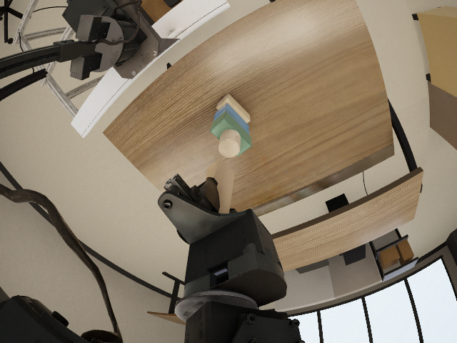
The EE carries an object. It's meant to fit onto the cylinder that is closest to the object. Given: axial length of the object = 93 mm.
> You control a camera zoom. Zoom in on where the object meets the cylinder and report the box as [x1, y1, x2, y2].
[150, 100, 280, 230]
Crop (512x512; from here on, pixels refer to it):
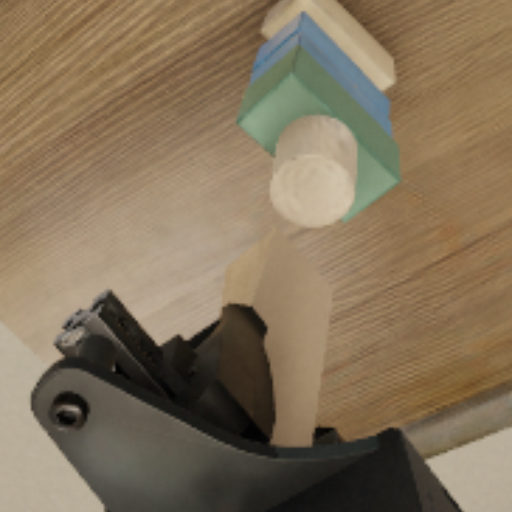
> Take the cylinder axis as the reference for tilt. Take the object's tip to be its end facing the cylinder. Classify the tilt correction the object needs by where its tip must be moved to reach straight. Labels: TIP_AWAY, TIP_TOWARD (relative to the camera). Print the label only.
TIP_TOWARD
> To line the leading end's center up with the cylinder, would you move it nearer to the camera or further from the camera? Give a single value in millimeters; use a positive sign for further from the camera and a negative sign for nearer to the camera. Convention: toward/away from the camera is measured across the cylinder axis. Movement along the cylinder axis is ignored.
-8.1
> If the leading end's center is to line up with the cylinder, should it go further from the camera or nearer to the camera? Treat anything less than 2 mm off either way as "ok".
Nearer
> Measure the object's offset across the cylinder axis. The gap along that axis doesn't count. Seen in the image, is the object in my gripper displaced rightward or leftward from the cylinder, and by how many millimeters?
Leftward, 6.1 mm
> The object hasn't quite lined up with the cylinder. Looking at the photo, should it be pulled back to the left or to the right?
It should be pulled back to the right.
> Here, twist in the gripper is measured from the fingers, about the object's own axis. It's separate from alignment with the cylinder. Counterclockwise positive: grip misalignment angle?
+6°
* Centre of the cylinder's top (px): (312, 193)
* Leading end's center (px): (282, 275)
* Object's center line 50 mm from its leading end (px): (272, 360)
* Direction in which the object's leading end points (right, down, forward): [0.02, -0.43, 0.90]
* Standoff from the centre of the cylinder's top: 36.8 mm
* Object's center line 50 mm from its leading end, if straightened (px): (265, 393)
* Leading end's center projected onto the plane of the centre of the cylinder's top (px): (291, 210)
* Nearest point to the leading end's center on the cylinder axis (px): (304, 257)
